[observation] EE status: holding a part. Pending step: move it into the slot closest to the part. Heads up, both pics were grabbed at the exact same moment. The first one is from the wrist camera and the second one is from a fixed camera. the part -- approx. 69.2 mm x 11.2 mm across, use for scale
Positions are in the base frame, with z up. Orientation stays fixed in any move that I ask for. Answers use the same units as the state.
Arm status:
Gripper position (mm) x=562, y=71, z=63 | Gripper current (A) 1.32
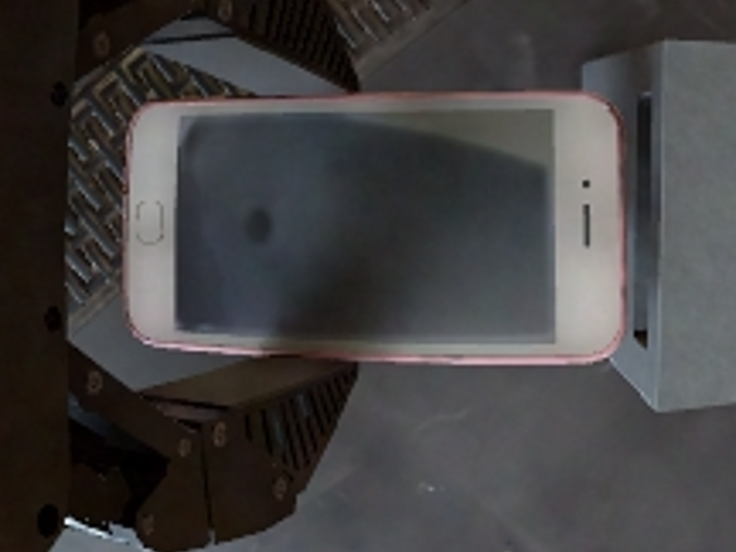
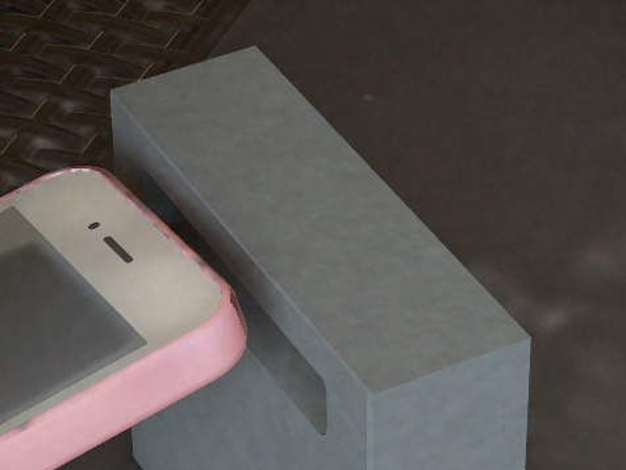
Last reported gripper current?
1.32 A
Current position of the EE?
x=562, y=71, z=63
